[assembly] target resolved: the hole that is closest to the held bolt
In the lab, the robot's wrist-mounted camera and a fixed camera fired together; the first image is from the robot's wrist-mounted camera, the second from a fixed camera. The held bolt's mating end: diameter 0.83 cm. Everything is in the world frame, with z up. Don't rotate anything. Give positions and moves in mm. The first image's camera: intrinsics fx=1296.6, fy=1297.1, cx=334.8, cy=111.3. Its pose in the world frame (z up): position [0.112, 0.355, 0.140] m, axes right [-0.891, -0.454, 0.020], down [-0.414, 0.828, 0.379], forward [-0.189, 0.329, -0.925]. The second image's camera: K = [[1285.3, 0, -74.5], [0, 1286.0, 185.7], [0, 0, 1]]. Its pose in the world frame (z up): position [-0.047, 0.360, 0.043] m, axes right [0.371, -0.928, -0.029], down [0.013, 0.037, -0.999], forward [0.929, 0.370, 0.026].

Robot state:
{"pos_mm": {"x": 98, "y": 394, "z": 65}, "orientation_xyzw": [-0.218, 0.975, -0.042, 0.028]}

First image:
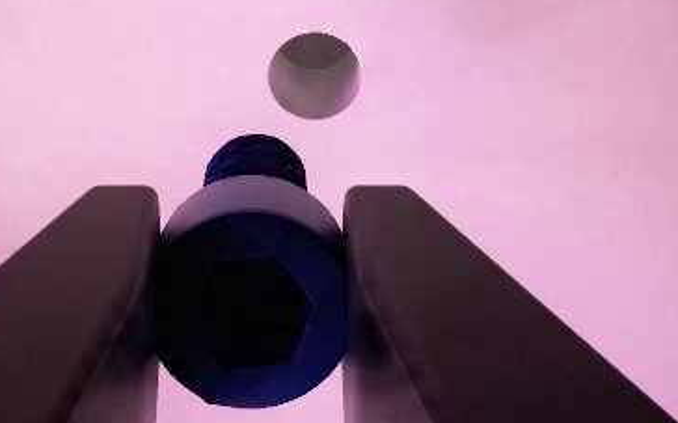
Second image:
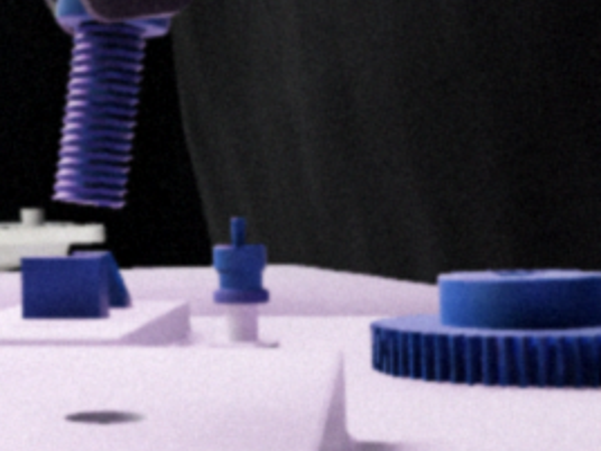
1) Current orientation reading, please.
[-0.218, 0.975, -0.042, 0.028]

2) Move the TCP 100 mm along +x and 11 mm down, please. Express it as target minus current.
{"x": 100, "y": 0, "z": -11}
